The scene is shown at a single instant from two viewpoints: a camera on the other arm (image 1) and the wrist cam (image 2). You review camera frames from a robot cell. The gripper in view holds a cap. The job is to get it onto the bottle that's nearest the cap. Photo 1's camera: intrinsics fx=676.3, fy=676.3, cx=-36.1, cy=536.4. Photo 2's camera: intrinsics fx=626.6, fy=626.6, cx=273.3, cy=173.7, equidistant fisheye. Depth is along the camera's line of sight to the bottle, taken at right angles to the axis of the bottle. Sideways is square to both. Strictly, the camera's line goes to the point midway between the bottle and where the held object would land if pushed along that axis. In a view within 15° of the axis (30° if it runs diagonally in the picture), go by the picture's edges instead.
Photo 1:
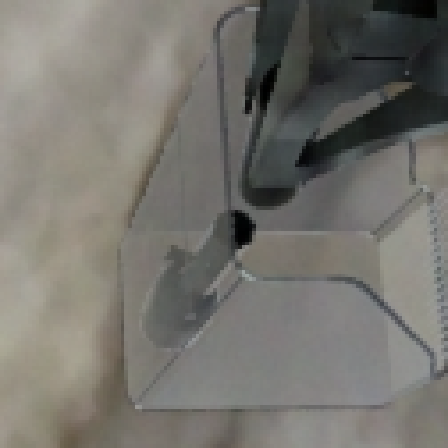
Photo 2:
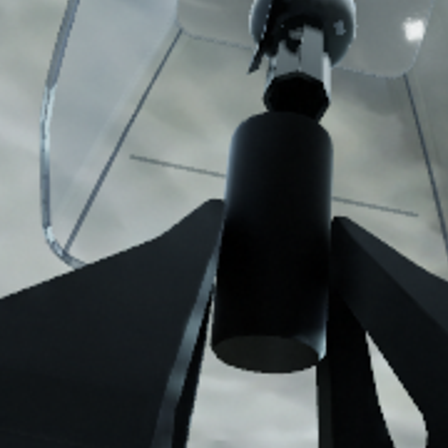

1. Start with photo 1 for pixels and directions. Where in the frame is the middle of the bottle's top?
(234, 228)
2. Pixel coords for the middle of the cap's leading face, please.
(270, 178)
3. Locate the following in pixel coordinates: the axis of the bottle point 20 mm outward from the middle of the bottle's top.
(258, 194)
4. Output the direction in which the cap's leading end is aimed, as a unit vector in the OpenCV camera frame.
[0.29, 0.04, 0.95]
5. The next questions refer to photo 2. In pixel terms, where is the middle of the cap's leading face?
(281, 146)
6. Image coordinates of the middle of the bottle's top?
(296, 101)
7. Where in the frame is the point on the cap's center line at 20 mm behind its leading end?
(275, 231)
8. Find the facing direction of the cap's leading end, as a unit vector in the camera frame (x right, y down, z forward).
[0.06, -0.79, 0.61]
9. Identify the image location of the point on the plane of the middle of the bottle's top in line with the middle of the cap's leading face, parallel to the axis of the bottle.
(287, 91)
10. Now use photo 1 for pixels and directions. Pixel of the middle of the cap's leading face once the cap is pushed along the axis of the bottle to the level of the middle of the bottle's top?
(239, 222)
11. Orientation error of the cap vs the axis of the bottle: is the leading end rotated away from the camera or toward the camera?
Away
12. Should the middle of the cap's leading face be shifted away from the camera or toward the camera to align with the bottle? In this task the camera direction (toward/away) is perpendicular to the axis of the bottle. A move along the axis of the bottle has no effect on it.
Toward
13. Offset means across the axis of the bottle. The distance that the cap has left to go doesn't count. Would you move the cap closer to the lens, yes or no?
Yes
